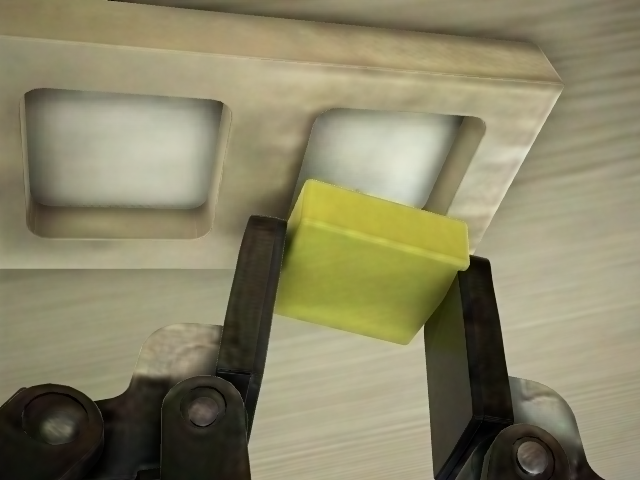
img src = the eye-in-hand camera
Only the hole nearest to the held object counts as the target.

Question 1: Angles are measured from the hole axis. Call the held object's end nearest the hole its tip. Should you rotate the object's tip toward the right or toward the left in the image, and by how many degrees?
Toward the left, 15°
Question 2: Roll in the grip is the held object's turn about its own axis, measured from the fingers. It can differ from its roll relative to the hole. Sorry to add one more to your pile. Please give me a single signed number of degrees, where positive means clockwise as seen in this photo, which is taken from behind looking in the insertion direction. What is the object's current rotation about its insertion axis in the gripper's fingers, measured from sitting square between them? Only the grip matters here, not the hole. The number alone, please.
8
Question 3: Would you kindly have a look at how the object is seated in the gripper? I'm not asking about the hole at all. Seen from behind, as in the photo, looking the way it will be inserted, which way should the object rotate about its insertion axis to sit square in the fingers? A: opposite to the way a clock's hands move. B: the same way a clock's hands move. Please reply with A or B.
A
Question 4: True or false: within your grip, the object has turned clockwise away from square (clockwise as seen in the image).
True
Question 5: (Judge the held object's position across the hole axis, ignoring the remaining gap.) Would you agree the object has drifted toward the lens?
No
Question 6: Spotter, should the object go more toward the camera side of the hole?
Yes
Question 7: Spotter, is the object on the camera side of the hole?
No
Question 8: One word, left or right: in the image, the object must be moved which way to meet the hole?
right
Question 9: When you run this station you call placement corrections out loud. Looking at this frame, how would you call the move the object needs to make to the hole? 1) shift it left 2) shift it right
2
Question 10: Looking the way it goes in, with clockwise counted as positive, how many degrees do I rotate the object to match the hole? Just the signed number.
-4
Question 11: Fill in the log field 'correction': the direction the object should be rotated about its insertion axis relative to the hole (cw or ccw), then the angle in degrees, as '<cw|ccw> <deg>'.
ccw 4
